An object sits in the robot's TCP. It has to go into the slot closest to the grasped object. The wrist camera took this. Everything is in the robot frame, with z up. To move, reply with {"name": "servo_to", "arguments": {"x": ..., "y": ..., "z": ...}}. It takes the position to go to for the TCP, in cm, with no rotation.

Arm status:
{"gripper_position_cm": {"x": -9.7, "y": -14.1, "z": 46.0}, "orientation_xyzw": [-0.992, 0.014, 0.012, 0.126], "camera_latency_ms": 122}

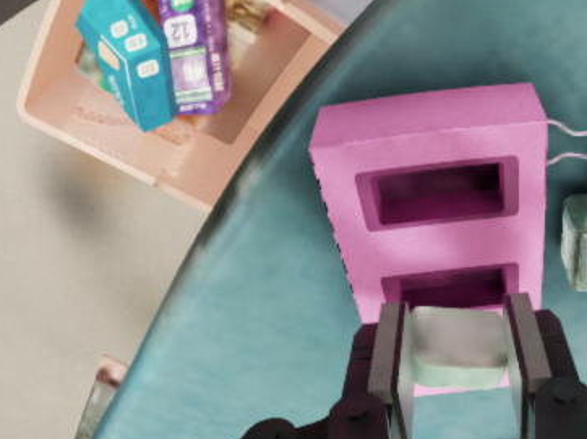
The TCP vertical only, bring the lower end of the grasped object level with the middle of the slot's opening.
{"name": "servo_to", "arguments": {"x": -9.7, "y": -14.1, "z": 45.2}}
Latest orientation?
[-0.992, 0.014, 0.012, 0.126]
